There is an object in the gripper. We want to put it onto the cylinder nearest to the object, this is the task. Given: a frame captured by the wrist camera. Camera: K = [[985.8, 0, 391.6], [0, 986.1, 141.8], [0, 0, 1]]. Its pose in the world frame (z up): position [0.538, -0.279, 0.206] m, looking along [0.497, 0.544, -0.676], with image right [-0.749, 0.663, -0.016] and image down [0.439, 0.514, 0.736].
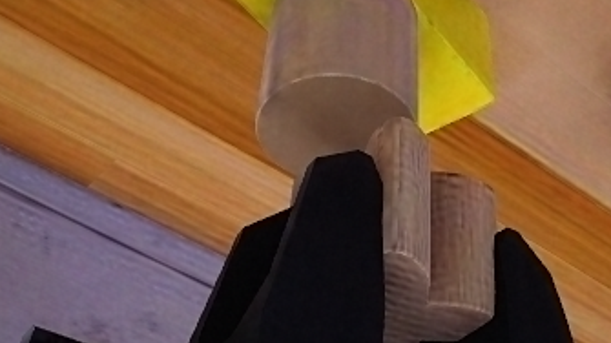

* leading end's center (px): (393, 188)
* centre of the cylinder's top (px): (336, 134)
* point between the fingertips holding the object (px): (397, 234)
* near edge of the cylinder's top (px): (337, 74)
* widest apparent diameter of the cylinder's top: 164 px
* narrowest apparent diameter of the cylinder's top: 111 px
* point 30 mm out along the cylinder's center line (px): (326, 276)
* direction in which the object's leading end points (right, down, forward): [0.03, -0.74, 0.67]
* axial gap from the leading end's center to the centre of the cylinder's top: 15.7 mm
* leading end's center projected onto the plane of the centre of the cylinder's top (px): (395, 118)

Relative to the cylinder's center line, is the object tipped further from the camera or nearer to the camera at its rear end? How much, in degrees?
further, 0.7 degrees

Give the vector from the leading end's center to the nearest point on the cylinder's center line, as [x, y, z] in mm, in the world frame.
[10.3, -3.7, 0.0]

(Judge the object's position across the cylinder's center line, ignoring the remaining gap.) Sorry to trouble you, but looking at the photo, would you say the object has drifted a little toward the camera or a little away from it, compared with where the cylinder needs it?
toward

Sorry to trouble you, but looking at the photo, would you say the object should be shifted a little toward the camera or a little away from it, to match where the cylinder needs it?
away

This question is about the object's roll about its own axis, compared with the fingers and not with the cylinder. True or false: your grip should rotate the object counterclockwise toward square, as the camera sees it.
True

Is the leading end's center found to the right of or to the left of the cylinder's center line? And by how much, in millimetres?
right, 10.0 mm

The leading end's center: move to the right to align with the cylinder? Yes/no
no

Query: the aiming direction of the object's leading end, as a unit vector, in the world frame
[-0.02, 0.00, -1.00]

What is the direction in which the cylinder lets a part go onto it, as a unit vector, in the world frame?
[0.00, 0.00, -1.00]

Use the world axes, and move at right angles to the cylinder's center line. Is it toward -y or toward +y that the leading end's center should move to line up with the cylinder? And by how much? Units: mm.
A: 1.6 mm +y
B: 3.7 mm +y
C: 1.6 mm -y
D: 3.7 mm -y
D
